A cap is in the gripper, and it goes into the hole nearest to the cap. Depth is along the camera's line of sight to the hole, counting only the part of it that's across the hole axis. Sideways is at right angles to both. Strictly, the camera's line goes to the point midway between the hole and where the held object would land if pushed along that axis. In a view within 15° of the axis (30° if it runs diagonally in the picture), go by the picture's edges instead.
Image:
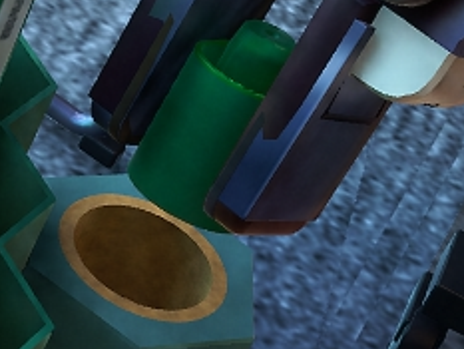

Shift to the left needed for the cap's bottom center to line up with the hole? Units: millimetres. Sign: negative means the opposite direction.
1.6
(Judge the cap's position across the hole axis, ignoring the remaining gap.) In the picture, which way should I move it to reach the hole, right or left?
left
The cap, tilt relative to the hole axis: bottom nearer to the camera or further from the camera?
nearer
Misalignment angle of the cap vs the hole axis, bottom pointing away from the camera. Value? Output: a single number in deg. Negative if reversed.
-13
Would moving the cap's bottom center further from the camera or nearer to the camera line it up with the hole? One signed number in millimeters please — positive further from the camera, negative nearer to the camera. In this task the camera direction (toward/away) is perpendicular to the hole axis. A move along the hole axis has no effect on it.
-2.0
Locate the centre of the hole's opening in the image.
[143, 256]
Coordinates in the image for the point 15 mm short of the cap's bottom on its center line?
[234, 106]
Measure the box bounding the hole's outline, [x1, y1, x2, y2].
[73, 205, 212, 310]
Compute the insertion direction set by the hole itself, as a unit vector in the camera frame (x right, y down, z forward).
[-0.34, 0.73, 0.59]
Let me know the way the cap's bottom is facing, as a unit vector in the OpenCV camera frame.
[-0.40, 0.83, 0.39]
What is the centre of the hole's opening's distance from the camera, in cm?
37.4 cm
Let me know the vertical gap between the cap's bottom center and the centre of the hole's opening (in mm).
11.4
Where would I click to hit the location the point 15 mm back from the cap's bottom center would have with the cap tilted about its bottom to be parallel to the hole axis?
[230, 116]
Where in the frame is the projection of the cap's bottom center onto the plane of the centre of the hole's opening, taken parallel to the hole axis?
[157, 254]
